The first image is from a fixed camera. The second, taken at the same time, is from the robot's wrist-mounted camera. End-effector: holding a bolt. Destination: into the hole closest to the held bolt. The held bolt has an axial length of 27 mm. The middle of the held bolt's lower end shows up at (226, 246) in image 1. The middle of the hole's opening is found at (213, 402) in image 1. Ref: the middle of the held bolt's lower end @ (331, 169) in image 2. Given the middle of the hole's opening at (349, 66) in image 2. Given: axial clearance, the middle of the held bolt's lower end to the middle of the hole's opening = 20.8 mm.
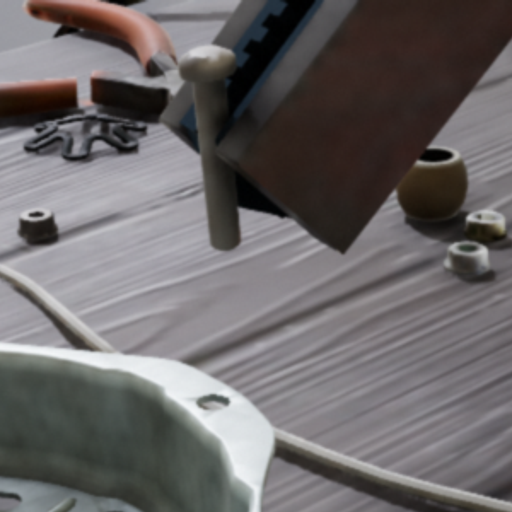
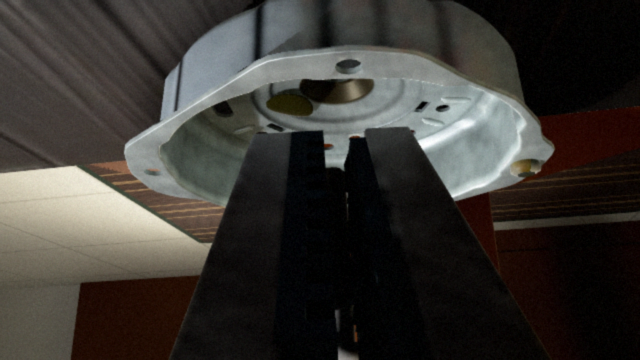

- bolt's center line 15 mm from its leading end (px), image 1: (215, 143)
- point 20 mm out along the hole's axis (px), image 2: (354, 176)
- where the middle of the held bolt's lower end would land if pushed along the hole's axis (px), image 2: (327, 51)
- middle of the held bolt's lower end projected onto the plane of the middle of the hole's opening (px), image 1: (229, 382)

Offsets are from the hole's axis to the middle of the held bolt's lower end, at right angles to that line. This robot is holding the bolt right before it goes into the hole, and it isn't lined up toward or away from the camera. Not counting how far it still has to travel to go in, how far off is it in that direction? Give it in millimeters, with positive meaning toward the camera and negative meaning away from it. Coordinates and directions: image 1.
-6 mm

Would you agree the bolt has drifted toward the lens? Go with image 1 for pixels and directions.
No

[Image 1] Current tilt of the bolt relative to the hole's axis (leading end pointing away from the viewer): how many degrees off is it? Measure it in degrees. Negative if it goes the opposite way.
3.8

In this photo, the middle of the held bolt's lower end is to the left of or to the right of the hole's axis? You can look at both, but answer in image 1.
right

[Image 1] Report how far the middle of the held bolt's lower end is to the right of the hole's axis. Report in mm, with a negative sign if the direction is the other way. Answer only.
2

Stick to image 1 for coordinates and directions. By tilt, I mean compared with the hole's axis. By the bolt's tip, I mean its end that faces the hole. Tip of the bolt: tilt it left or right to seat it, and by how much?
Left by 4.0°

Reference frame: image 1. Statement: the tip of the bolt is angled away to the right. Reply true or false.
true

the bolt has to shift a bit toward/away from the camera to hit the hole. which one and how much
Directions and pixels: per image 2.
away, 5 mm

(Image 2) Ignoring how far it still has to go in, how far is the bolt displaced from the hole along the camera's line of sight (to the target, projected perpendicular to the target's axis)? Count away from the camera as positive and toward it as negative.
-5 mm
